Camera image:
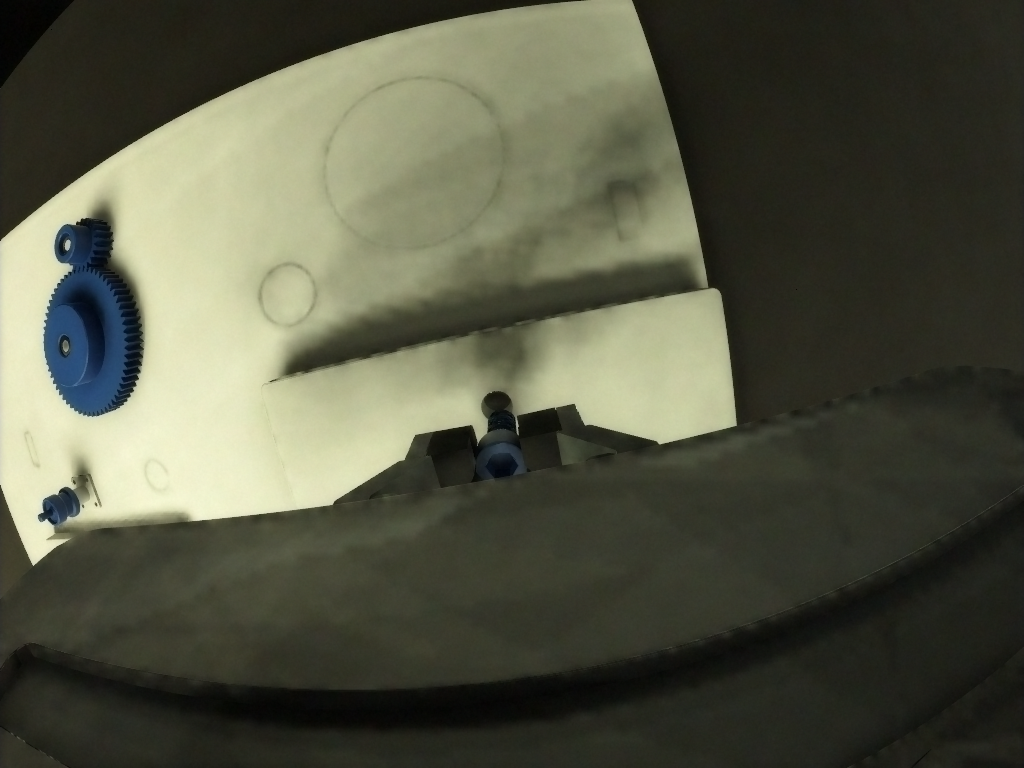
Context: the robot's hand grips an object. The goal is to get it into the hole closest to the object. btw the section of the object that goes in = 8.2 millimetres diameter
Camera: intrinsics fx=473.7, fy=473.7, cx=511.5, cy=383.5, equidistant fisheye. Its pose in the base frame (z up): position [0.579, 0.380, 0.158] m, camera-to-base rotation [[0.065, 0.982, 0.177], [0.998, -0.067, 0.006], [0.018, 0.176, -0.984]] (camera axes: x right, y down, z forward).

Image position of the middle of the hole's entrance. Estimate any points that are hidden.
(496, 406)
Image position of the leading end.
(501, 422)
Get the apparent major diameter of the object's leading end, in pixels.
28 px
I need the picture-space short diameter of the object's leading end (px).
26 px
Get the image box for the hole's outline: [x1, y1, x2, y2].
[481, 391, 512, 421]
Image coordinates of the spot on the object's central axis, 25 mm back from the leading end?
(500, 460)
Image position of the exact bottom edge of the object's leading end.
(502, 435)
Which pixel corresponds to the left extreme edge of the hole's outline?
(481, 406)
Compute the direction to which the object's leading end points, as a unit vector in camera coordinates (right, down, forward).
[-0.01, -0.30, 0.95]
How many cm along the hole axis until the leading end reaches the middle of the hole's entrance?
Unclear when looking along the axis: probably 0.10 to 1.60 cm. A look from the side would help.
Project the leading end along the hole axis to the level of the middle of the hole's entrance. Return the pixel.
(502, 418)
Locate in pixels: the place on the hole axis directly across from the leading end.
(496, 409)
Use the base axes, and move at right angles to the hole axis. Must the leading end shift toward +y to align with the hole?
no
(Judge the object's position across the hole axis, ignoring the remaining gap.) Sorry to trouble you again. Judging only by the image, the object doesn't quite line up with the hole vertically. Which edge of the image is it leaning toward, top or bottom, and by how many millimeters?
Bottom, 3.8 mm
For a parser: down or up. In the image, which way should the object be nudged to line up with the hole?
up
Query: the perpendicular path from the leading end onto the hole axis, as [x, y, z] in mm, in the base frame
[-3.9, -1.3, 0.0]
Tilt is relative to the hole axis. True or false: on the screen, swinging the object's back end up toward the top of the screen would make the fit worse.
False
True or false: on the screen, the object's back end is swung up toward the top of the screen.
False
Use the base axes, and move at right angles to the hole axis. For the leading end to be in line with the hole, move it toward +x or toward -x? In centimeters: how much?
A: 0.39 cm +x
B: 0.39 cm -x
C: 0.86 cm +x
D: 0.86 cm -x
B
